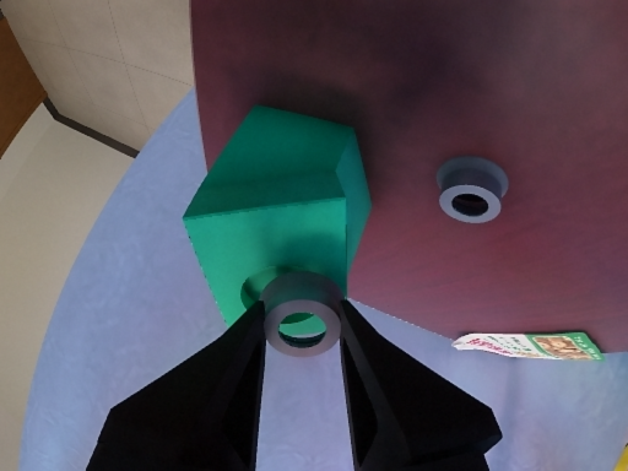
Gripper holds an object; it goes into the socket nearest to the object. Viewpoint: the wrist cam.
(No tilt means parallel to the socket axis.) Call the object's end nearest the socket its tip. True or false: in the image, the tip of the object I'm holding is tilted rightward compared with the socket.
True
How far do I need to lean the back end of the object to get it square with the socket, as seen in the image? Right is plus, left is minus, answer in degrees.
3°
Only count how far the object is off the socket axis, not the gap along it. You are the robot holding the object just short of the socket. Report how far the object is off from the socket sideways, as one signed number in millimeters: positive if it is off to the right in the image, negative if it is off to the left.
+8.0 mm
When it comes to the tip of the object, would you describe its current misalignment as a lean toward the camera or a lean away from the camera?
Away
